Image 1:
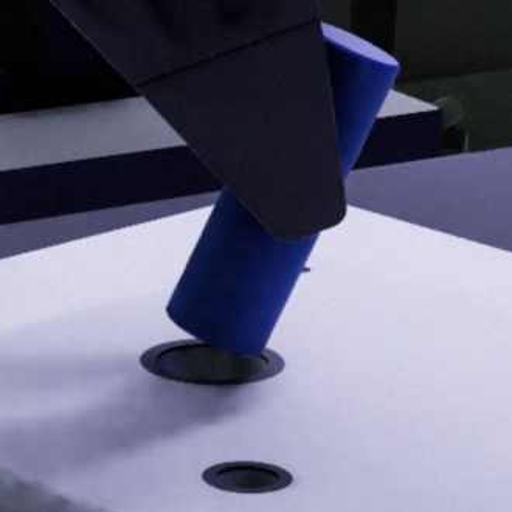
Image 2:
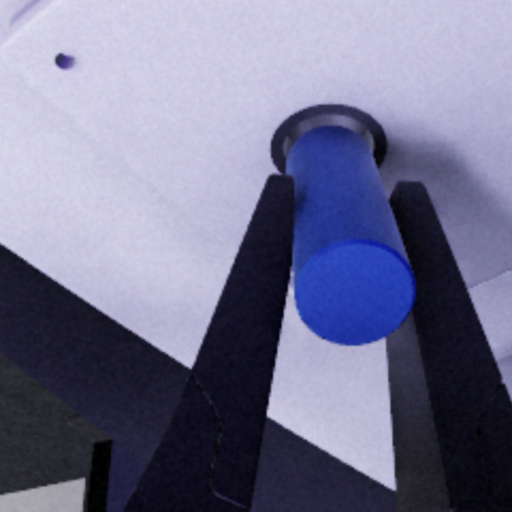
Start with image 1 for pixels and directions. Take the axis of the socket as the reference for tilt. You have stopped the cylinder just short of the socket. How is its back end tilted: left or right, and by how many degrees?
Right, 23.1°
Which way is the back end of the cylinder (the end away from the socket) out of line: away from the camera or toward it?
Away from the camera
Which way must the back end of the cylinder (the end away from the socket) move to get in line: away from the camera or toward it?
Toward it
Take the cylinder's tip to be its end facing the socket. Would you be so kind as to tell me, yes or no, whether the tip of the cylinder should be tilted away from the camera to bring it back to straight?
Yes
